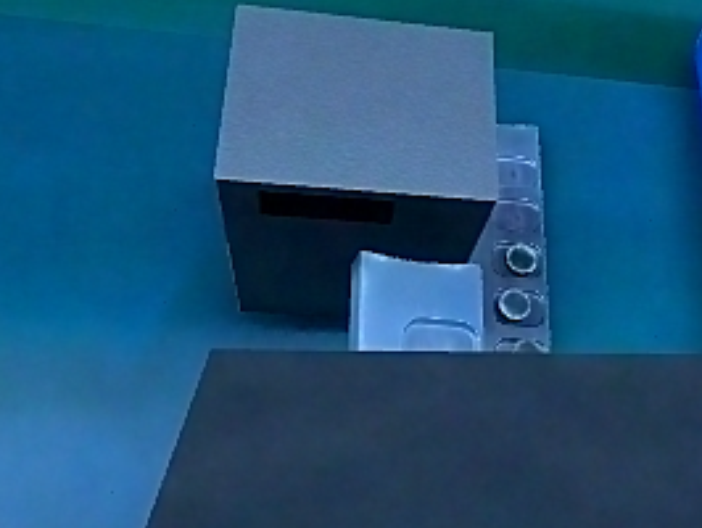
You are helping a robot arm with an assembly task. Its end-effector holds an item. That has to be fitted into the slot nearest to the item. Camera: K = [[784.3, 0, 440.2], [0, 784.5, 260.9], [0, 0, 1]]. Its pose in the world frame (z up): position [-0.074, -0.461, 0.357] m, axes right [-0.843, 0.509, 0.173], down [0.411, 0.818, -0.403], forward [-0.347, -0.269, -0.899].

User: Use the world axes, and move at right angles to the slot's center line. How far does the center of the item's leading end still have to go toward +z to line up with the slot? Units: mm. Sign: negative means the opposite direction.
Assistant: -3.3

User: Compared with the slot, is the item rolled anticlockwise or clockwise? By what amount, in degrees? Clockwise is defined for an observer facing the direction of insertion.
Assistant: clockwise, 9 deg

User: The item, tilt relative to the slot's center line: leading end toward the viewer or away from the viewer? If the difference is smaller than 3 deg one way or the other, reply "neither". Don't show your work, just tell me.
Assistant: neither

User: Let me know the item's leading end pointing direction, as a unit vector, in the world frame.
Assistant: [-0.50, -0.86, 0.01]

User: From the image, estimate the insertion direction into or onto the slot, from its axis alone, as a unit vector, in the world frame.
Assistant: [-0.51, -0.86, 0.00]
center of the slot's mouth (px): [327, 208]
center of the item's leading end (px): [416, 264]
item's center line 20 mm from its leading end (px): [416, 335]
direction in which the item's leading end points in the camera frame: [-0.01, -0.92, 0.40]
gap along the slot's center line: 16.5 mm
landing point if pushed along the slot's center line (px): [417, 209]
